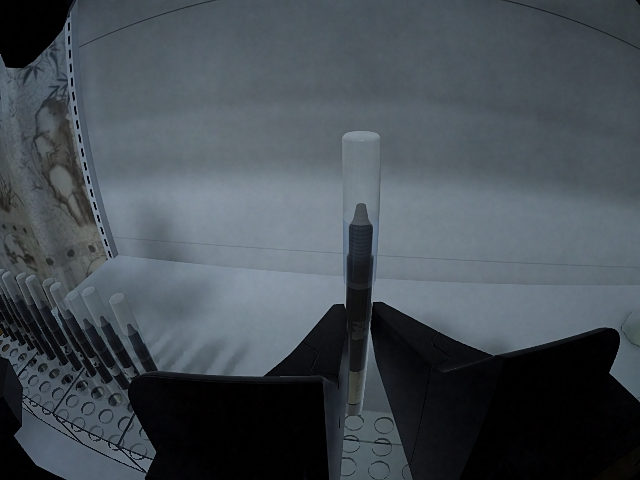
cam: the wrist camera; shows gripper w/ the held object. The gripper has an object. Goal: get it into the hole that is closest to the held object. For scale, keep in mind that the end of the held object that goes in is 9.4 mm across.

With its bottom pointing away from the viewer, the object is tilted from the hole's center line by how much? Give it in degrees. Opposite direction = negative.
4

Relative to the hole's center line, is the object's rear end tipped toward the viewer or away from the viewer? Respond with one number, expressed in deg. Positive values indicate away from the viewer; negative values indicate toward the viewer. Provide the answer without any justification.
-4

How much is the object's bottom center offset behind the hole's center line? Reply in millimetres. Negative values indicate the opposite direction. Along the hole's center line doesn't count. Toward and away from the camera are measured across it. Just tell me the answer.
4.1

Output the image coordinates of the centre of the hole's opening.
(349, 443)

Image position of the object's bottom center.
(352, 409)

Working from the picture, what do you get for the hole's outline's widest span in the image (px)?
20 px

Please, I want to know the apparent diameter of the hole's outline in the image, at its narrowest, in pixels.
17 px

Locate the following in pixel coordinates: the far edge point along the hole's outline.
(350, 434)

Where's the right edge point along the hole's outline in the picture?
(360, 443)

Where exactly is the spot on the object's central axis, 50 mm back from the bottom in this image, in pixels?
(356, 350)

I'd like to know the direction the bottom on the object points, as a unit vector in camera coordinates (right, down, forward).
[0.05, 0.85, 0.52]

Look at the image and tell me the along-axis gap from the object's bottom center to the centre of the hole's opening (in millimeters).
34.2 mm

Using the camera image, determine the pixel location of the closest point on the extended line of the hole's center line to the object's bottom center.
(352, 415)

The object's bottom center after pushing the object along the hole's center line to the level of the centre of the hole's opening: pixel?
(350, 437)
